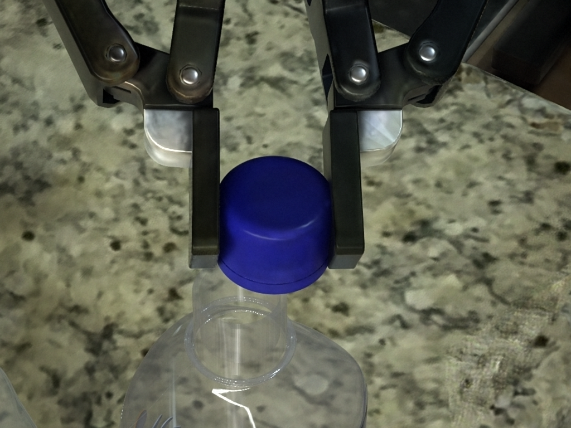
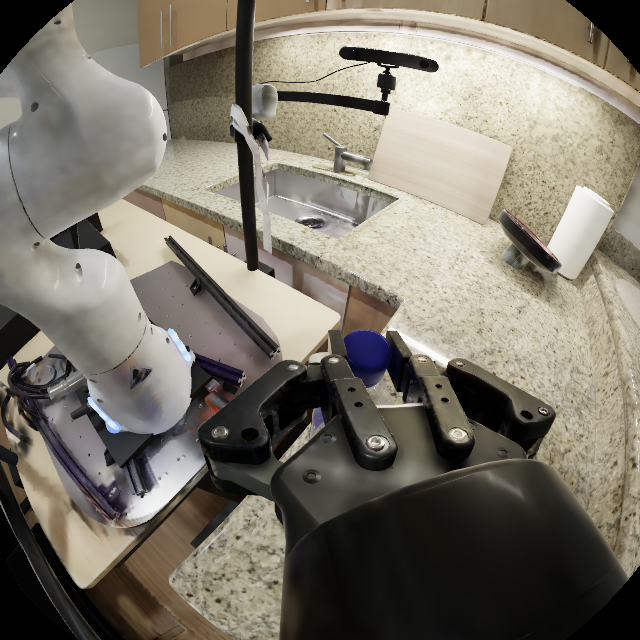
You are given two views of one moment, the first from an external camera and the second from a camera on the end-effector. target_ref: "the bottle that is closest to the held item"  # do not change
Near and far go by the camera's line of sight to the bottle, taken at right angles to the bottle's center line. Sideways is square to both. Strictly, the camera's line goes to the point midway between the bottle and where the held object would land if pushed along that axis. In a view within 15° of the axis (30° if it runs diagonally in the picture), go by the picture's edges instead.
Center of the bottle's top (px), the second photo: (369, 381)
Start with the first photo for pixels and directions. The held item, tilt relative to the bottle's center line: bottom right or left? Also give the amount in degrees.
Left, 1.3°
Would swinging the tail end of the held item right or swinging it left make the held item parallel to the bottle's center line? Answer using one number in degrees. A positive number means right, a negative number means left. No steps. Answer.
-1.3
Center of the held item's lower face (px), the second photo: (361, 367)
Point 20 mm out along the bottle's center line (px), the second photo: (375, 365)
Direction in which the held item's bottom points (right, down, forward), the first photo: [-0.04, 0.68, 0.73]
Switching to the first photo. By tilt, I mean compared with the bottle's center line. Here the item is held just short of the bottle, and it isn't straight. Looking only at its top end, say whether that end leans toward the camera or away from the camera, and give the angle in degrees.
Away from the camera, 2.1°
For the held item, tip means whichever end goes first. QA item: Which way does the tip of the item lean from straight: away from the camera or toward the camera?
The tip leans 2.1° toward the camera.
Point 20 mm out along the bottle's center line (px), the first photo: (240, 242)
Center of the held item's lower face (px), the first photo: (272, 251)
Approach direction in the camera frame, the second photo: [-0.06, 0.67, 0.74]
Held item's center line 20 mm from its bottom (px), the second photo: (366, 349)
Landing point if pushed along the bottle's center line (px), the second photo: (356, 380)
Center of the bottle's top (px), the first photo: (239, 291)
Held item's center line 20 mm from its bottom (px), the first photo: (275, 198)
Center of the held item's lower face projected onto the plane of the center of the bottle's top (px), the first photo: (271, 292)
